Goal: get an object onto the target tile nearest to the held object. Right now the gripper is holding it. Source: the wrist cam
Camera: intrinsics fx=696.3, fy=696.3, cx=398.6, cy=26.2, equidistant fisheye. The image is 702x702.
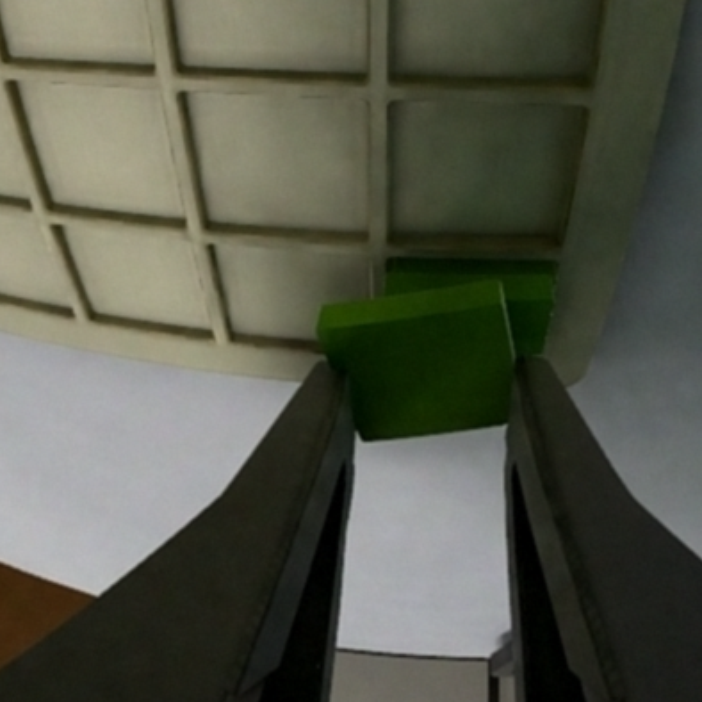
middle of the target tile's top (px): (464, 351)
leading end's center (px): (426, 355)
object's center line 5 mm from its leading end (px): (426, 380)
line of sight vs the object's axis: 45 deg
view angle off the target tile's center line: 53 deg
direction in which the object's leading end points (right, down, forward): [0.04, -0.30, 0.95]
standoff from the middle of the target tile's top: 5.3 mm
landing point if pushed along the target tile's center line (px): (427, 328)
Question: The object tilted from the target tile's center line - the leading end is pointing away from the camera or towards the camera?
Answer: away
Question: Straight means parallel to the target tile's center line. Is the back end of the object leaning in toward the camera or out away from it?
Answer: toward
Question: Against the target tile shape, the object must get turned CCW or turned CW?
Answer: CW
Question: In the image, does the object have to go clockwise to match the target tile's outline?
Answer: Yes.
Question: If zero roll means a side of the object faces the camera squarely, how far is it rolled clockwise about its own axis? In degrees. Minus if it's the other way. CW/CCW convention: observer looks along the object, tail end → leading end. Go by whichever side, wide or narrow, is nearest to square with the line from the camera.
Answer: -12
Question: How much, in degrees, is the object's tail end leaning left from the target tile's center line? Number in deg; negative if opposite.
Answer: -1
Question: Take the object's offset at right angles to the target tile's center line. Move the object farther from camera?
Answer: Yes
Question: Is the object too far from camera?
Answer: No
